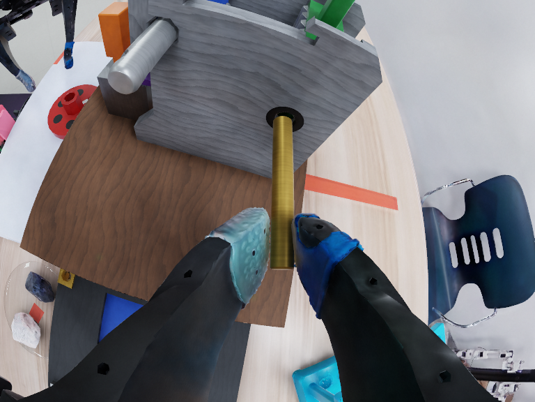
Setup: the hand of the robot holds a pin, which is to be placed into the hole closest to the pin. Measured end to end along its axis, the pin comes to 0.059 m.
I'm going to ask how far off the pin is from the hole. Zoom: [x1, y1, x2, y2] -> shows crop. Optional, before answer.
[190, 50, 350, 210]
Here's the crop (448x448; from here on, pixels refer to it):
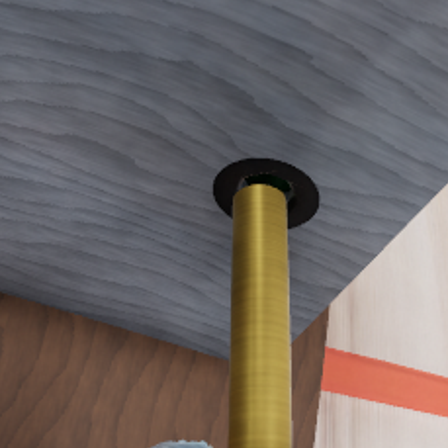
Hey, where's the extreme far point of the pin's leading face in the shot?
(256, 214)
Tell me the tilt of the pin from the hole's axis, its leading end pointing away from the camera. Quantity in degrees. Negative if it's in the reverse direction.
-2
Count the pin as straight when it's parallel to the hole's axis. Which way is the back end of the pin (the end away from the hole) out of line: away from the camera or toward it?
Away from the camera
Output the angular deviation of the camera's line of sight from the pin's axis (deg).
51°
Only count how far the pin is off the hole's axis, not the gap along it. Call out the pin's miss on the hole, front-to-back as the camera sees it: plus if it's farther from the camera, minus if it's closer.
-8.3 mm
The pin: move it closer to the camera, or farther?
Farther
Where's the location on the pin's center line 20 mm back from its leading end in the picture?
(260, 314)
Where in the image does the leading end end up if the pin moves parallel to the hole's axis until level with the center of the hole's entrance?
(267, 160)
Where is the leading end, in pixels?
(259, 198)
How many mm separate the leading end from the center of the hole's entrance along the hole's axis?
8.4 mm
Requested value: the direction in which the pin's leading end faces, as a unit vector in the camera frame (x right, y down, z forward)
[0.03, -0.94, 0.34]
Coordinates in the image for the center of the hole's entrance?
(266, 195)
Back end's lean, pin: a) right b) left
a
